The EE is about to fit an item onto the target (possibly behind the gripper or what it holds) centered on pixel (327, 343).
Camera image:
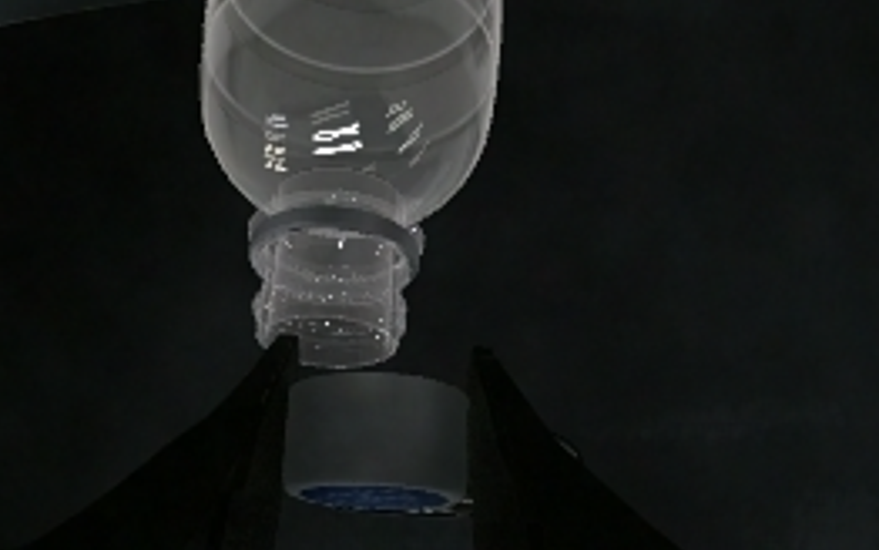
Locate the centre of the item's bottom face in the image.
(377, 398)

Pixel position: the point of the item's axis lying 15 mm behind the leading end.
(374, 488)

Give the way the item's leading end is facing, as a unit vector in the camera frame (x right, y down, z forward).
[0.05, -0.89, 0.46]

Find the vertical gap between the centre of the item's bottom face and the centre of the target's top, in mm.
8 mm

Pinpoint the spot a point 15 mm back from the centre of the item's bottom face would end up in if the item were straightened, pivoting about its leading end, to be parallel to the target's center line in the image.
(373, 487)

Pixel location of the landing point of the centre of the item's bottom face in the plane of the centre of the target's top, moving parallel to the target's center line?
(379, 352)

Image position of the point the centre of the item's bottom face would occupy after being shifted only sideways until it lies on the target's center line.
(323, 389)

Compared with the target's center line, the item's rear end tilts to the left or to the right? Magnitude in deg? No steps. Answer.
Right, 0.4 degrees

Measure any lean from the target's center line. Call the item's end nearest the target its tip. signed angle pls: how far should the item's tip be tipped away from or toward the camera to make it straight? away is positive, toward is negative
+3.9°

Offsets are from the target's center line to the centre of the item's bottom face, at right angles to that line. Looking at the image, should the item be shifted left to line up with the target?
Yes

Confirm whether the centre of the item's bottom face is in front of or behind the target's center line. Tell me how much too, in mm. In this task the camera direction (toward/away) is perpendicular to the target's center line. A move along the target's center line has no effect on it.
Behind, 3 mm
